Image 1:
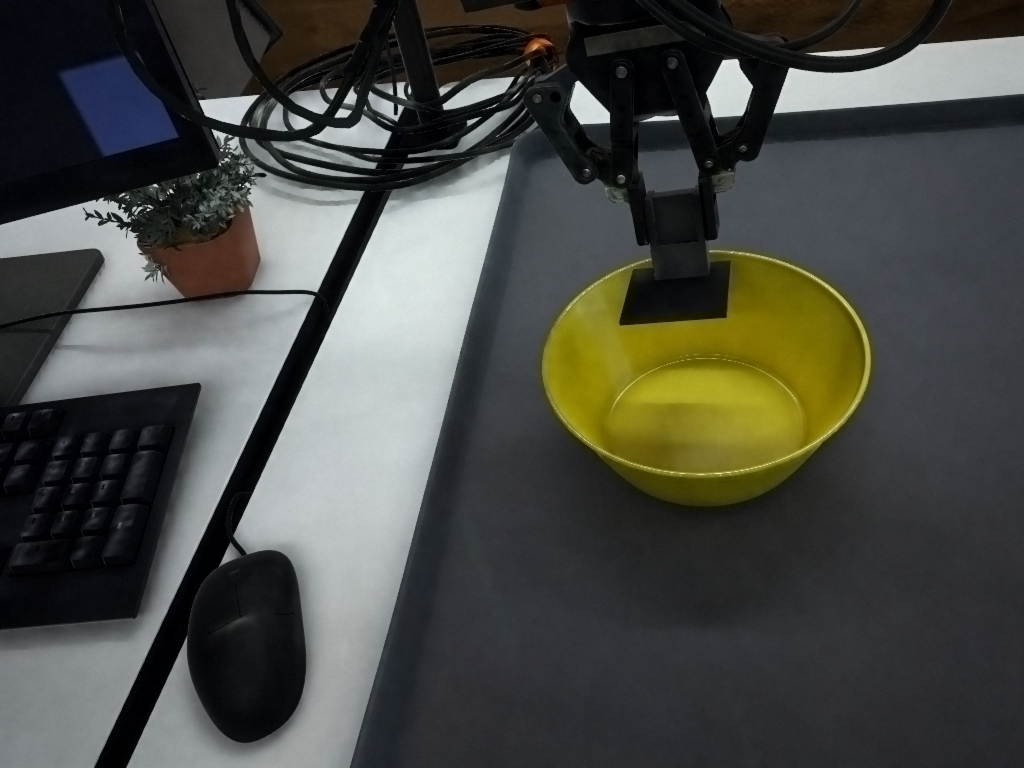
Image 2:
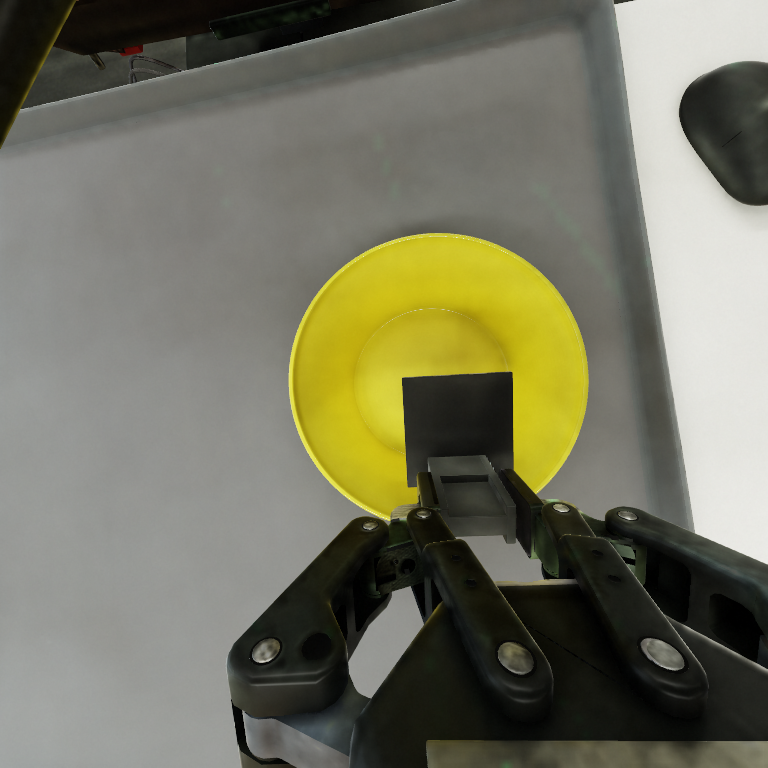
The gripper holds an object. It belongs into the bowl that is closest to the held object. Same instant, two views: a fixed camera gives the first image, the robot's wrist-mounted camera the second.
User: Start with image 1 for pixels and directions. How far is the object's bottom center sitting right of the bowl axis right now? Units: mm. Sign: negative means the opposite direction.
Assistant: -10.8
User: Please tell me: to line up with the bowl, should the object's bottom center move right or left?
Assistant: right
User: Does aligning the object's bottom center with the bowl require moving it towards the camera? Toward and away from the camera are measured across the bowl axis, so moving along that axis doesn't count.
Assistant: yes
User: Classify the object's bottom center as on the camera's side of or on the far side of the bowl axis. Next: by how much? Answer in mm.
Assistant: far side, 30.8 mm
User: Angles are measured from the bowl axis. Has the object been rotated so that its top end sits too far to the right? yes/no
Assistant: no
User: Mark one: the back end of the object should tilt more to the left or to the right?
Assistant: right
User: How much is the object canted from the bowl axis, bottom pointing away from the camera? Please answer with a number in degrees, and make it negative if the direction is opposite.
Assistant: -17
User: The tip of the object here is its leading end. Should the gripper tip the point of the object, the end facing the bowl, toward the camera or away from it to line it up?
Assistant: Away from it
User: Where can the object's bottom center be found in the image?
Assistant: (677, 298)
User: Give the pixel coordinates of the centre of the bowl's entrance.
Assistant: (699, 349)
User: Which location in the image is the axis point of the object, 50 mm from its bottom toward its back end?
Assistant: (666, 215)
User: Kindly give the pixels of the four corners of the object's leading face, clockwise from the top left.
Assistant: (634, 281), (732, 272), (726, 317), (619, 325)
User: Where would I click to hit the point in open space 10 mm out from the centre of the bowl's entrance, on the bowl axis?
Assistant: (699, 336)
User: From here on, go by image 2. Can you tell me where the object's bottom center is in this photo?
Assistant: (457, 428)
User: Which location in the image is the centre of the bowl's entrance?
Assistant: (429, 377)
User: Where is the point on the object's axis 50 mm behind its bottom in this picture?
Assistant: (478, 470)
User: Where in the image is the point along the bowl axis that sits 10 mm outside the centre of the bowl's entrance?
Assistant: (429, 376)
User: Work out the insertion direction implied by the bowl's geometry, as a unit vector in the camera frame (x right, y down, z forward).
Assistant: [0.14, 0.06, 0.99]
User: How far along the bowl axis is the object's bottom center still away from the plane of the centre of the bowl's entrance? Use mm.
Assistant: 11.8 mm
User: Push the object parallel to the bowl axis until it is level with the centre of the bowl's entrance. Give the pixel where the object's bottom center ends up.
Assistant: (455, 426)
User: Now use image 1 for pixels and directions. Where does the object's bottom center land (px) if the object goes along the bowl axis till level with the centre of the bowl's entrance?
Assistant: (678, 313)
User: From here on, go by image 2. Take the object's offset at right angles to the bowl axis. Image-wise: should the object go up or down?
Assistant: Up
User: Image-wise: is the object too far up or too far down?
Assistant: Too far down
